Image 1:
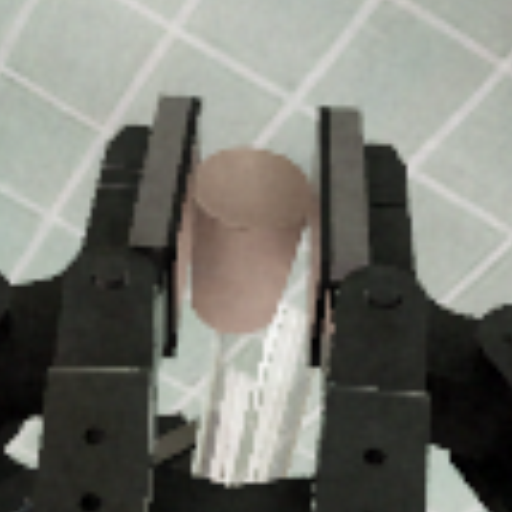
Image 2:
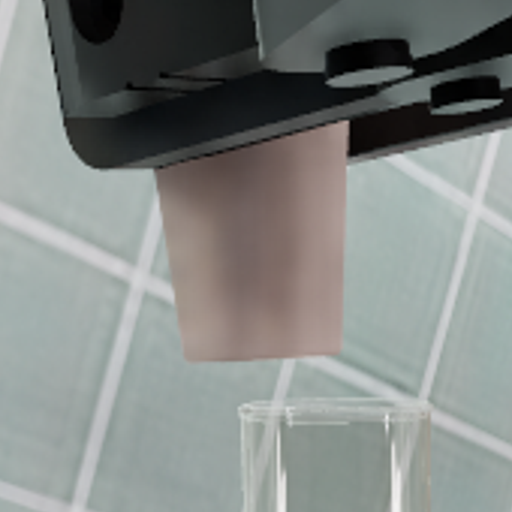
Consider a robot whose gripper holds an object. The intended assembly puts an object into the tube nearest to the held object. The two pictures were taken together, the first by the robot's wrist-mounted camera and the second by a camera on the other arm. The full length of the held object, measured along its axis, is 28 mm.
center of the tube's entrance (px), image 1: [268, 338]

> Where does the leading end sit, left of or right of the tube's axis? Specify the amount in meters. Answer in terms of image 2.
left, 0.0070 m

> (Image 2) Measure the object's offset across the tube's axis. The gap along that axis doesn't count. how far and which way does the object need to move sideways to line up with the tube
7.0 mm right
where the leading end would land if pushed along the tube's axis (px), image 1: [231, 318]
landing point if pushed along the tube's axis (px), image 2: [264, 406]
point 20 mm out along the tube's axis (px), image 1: [284, 263]

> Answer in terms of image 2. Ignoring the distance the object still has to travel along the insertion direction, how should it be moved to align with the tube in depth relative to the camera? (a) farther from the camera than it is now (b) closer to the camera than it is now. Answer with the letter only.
a
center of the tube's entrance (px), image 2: [335, 404]
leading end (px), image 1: [234, 302]

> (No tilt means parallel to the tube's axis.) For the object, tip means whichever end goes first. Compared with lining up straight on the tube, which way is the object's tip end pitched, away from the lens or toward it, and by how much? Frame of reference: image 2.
Toward the lens, 2°

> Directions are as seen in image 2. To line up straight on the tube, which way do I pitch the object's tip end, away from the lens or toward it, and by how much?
Away from the lens, 2°

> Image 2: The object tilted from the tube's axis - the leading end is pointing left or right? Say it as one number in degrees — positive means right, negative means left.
2

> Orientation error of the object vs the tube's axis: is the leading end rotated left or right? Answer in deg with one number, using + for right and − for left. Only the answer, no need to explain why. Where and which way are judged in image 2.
2
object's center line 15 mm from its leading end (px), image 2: [252, 197]
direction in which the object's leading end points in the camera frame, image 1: [-0.14, 0.80, 0.58]
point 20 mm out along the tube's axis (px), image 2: [333, 192]
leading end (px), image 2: [263, 359]
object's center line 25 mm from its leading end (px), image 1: [251, 197]
